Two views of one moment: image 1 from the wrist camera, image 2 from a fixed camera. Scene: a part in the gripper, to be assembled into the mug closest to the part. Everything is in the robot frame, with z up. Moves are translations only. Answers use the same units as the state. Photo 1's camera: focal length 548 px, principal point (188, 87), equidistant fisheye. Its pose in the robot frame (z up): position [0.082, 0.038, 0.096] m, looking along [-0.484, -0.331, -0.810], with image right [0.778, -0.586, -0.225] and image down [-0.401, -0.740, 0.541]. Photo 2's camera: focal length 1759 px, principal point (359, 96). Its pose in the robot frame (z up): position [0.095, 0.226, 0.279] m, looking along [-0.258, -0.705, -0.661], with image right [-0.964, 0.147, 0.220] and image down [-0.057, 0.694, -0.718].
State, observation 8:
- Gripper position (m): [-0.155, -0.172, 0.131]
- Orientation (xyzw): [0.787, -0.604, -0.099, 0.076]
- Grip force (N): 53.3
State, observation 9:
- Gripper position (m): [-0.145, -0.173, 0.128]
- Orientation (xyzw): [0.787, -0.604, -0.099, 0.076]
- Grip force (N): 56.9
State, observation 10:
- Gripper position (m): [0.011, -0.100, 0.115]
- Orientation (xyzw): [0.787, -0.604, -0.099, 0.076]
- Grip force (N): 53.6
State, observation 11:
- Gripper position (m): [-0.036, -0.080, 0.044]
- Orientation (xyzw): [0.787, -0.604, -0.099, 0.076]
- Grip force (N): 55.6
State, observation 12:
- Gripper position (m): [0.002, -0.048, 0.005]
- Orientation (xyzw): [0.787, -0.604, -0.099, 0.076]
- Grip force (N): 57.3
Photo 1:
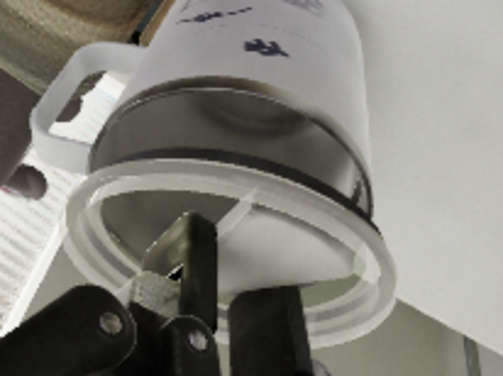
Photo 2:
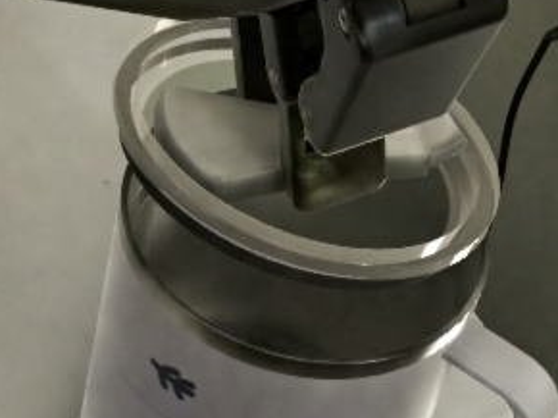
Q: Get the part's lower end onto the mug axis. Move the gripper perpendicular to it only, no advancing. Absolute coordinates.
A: [-0.005, -0.049, 0.005]

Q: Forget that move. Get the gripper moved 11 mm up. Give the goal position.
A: [0.002, -0.048, 0.016]
